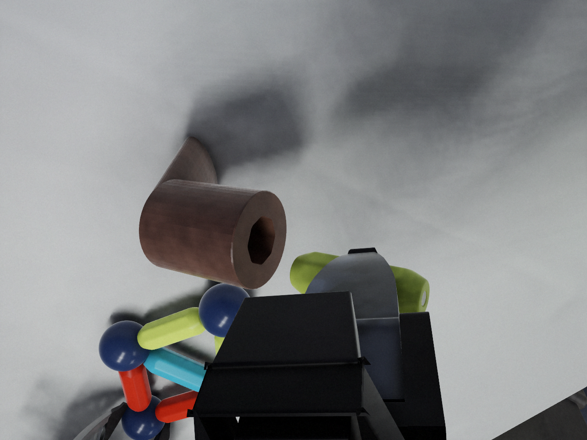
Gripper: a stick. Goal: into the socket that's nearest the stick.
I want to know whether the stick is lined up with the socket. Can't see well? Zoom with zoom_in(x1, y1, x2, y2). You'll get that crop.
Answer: zoom_in(180, 140, 440, 400)
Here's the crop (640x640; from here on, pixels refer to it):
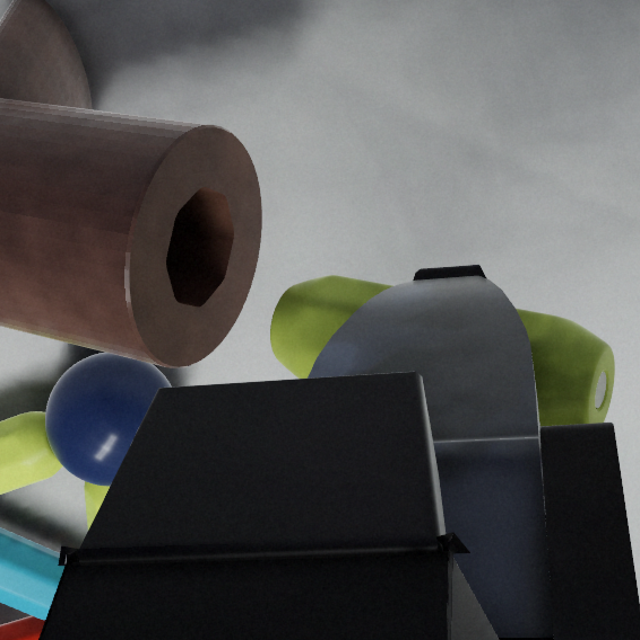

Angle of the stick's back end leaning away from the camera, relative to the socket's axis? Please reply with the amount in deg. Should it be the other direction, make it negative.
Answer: -4

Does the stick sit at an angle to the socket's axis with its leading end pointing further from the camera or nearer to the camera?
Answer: Further

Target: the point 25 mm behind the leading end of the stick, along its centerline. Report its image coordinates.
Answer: [427, 352]

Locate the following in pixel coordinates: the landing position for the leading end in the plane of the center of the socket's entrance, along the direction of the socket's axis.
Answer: [196, 303]

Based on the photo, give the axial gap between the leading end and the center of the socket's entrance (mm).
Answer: 19

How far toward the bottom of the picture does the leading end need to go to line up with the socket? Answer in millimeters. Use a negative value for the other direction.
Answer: -10

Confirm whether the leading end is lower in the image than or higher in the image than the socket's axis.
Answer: Lower

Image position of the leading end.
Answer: [290, 323]

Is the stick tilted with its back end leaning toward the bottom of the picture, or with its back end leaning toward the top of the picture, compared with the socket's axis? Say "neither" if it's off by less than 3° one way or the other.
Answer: neither

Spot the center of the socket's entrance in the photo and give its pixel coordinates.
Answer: [201, 247]

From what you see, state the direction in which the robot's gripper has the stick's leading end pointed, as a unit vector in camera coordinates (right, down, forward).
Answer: [-0.84, -0.12, 0.53]

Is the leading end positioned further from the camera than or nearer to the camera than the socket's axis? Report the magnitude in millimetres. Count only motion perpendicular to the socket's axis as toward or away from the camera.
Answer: 2 mm further

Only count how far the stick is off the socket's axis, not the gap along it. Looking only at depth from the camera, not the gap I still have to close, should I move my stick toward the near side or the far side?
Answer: Toward the near side.

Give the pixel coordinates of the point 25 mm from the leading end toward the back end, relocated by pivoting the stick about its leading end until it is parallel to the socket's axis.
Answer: [431, 353]

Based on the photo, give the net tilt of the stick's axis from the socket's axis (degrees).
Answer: 4
